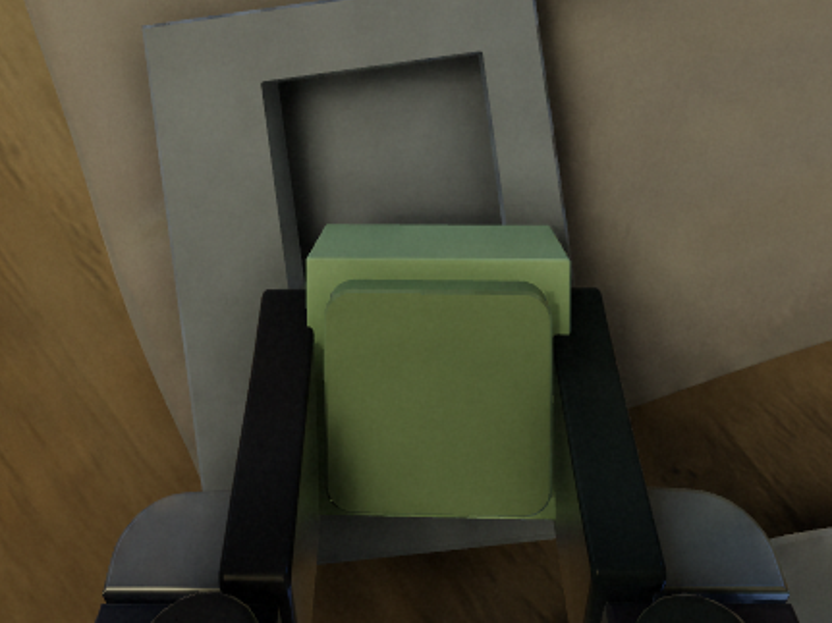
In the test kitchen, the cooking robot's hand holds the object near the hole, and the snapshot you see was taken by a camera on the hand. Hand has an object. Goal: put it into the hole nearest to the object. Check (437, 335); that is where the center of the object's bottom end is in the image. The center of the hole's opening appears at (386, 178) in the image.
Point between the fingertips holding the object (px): (434, 331)
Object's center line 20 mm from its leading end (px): (437, 390)
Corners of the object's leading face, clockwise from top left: (325, 223), (550, 225), (550, 448), (326, 444)
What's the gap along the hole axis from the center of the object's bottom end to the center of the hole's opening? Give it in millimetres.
Can't tell exactly when looking along the axis: about 0 to 6 mm. A look from the side would help.
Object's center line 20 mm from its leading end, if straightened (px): (437, 382)
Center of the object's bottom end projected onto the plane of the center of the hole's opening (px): (437, 327)
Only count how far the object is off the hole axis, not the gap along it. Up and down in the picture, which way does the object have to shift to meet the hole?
Up
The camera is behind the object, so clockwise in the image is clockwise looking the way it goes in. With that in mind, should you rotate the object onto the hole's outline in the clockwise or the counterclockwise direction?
Rotate it in the counterclockwise direction.
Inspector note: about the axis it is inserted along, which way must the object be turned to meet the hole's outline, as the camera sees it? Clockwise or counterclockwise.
counterclockwise
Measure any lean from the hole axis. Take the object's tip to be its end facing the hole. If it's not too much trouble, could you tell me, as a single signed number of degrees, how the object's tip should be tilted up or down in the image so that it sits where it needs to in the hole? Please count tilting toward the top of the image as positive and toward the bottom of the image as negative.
-3°
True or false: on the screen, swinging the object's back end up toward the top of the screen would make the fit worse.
False
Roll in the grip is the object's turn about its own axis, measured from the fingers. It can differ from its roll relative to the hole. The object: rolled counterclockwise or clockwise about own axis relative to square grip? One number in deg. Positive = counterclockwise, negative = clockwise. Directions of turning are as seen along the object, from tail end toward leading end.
-1
